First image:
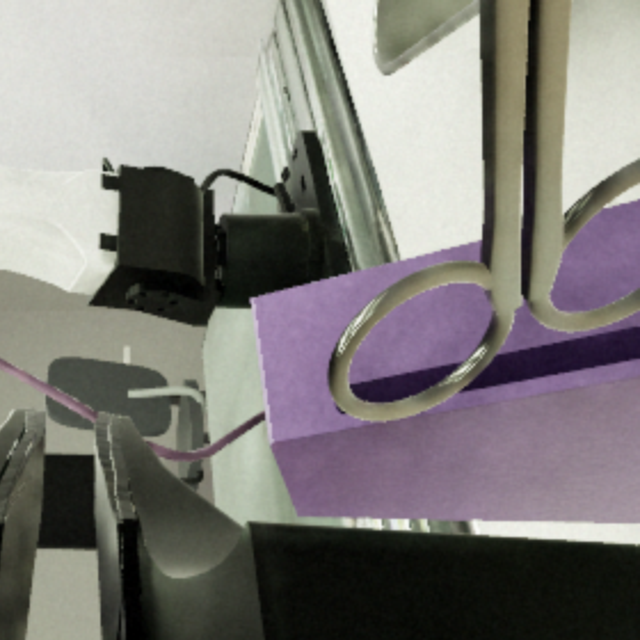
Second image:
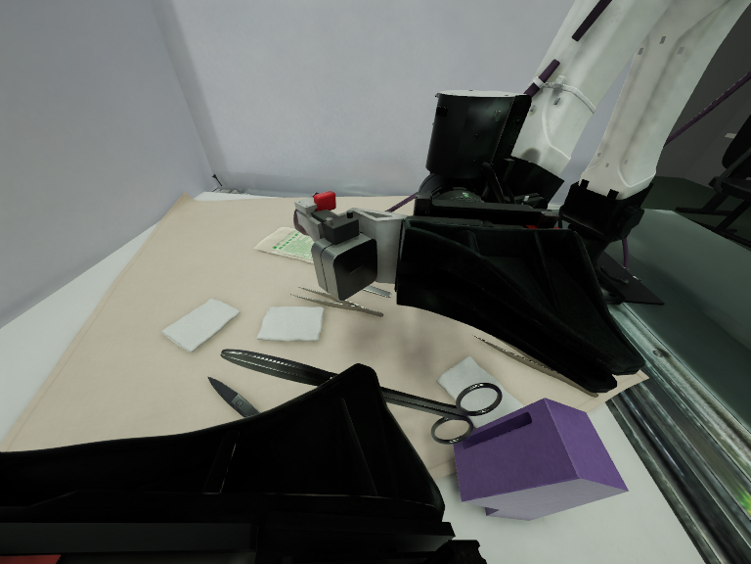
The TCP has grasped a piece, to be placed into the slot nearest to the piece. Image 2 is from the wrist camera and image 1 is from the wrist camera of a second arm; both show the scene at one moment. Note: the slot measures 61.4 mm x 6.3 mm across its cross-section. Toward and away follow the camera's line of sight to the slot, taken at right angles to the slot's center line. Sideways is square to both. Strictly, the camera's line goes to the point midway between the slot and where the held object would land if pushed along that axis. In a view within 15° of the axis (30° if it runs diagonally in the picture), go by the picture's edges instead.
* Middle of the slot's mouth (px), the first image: [523, 364]
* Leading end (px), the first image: [520, 361]
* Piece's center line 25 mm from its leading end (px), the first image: [521, 249]
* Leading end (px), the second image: [482, 420]
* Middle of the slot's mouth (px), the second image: [492, 432]
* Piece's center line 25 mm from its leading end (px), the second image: [452, 412]
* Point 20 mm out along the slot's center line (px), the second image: [468, 425]
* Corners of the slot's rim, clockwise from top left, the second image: [461, 440], [528, 411], [533, 422], [463, 449]
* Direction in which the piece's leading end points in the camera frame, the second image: [0.88, 0.36, 0.30]
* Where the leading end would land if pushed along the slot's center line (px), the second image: [493, 423]
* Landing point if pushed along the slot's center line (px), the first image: [516, 391]
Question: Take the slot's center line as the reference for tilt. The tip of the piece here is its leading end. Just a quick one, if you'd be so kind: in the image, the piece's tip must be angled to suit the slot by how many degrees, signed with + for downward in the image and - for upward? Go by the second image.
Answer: +2°
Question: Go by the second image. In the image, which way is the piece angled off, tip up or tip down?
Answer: Tip up
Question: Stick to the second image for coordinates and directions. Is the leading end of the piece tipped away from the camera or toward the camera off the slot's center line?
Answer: Away
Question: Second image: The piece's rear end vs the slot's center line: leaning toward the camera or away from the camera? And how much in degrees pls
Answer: 3° toward
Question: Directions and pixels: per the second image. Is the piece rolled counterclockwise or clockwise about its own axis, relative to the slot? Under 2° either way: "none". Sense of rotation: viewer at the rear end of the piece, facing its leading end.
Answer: Counterclockwise
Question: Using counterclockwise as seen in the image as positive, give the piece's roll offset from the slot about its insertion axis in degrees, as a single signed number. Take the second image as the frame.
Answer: 18
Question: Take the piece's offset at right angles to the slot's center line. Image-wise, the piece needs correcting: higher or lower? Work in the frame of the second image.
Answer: Lower
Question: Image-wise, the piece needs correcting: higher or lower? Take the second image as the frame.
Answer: Lower
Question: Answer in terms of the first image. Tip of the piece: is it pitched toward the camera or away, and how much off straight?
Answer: Toward, 2°
